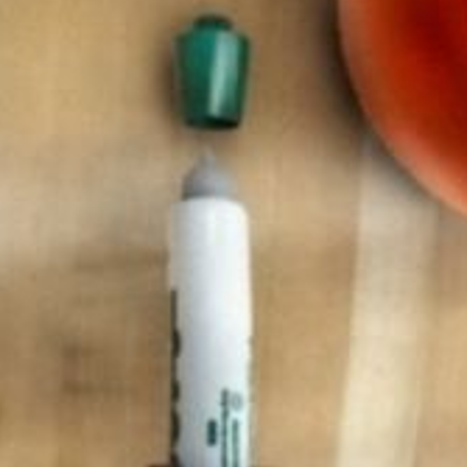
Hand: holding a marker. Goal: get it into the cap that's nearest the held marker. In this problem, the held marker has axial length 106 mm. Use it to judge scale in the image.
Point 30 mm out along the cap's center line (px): x=208, y=242
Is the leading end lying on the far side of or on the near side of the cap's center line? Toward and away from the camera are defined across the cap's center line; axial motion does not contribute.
Near side
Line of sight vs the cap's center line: 77 degrees
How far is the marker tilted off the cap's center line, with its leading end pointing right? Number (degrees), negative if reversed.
-3
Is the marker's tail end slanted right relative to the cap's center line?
Yes
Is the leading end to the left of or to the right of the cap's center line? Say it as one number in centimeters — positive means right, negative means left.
-0.09
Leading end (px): x=206, y=149
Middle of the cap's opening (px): x=211, y=123
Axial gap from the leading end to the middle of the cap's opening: 0.96 cm
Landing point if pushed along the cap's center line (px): x=207, y=109
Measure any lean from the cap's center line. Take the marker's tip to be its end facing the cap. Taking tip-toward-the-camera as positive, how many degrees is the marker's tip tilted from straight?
-14 degrees
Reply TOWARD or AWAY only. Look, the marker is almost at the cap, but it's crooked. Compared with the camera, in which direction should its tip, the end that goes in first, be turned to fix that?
TOWARD
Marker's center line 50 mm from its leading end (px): x=210, y=364
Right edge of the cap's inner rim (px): x=239, y=124
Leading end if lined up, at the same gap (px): x=210, y=161
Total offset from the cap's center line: 1.44 cm
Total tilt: 14 degrees
